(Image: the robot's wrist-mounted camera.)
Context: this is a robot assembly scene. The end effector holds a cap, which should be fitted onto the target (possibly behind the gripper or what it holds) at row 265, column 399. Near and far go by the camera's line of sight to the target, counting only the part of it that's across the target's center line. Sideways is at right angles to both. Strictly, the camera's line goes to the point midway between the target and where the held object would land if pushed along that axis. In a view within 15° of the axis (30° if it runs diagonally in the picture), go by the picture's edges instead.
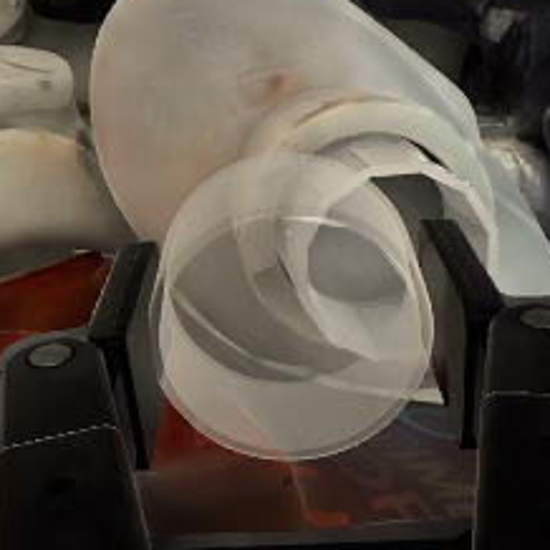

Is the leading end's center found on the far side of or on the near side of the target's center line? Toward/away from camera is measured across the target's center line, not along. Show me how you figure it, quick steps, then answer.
Leading end at (287, 276), target at (399, 265)
Gap along the axis ≈ 5.4 mm
Pushed straight on, it lands at (284, 267)
Its miss has a component of 57.7 px to the near side
Scale that way ≈ 4.96 px/mm
Offset = 57.7 / 4.96 = 11.6 mm
=> near side
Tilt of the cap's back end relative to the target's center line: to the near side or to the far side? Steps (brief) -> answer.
Leading end at (287, 276)
20 mm back along its center line: (291, 326)
If it were straight, that would be at (302, 315)
The difference has a component of 4.0 px to the far side
At about 5.9 px/mm, that's 4.0 / 5.9 = 0.7 mm
Its back end leans asin(0.7 / 20) = 2° that way, so its leading end points to the near side
=> far side
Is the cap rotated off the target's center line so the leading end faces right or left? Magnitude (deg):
right, 7°
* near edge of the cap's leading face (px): (219, 170)
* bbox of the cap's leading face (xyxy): [160, 152, 412, 386]
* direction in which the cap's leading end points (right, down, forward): [-0.02, -0.37, 0.93]
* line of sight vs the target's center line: 23°
